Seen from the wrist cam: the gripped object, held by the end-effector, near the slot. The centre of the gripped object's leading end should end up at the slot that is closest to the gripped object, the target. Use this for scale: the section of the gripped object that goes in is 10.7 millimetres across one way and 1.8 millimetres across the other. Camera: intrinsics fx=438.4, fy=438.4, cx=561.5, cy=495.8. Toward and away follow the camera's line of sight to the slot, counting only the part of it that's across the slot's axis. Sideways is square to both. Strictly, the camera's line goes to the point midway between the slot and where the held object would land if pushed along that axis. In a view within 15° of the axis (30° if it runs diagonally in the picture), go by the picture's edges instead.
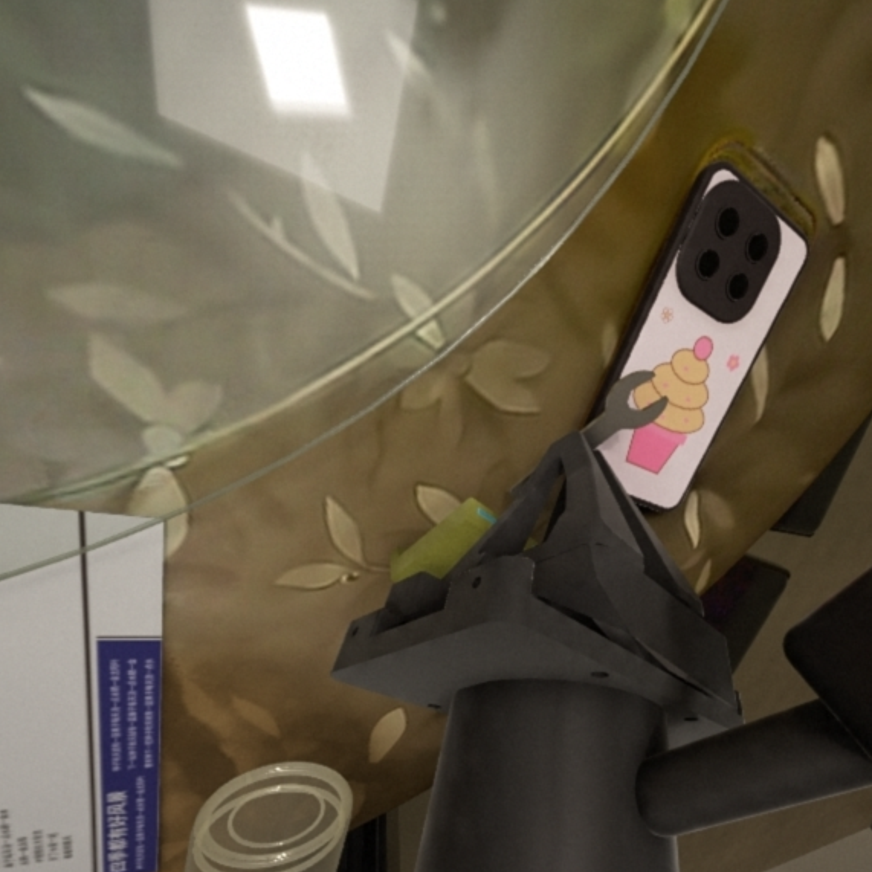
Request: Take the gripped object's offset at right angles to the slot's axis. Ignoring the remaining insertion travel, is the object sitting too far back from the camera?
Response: Yes.

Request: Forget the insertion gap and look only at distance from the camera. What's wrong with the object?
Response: Too far from the camera.

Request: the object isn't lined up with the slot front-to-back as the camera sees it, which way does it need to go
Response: forward, toward the camera

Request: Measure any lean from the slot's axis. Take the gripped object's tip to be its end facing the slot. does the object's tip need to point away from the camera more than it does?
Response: yes

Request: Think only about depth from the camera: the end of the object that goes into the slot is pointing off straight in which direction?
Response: Toward the camera

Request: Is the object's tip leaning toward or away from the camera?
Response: It's leaning toward the camera.
